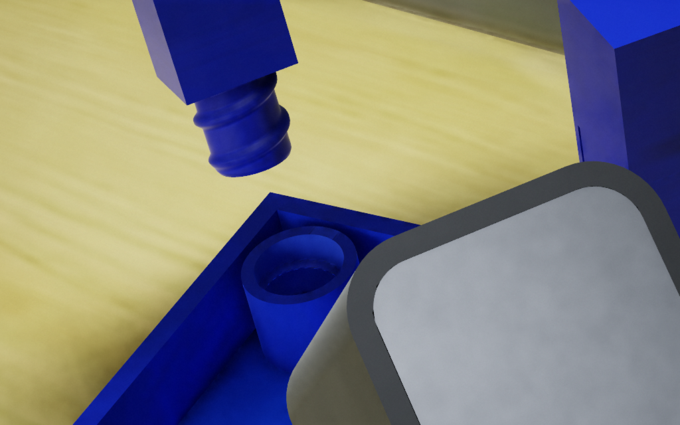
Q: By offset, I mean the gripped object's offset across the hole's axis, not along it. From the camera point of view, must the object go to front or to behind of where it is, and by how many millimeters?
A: To behind, 2.9 mm
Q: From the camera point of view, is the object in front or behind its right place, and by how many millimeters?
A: In front, 2.9 mm
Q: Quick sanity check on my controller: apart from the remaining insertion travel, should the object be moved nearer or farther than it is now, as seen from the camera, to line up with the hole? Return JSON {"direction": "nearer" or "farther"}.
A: {"direction": "farther"}
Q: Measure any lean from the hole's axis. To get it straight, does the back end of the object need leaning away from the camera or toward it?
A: Toward the camera
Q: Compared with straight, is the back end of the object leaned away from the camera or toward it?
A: Away from the camera
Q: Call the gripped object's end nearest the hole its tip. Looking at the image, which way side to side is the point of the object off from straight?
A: Right
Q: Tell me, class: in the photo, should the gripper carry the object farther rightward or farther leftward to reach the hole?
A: It should carry it farther rightward.
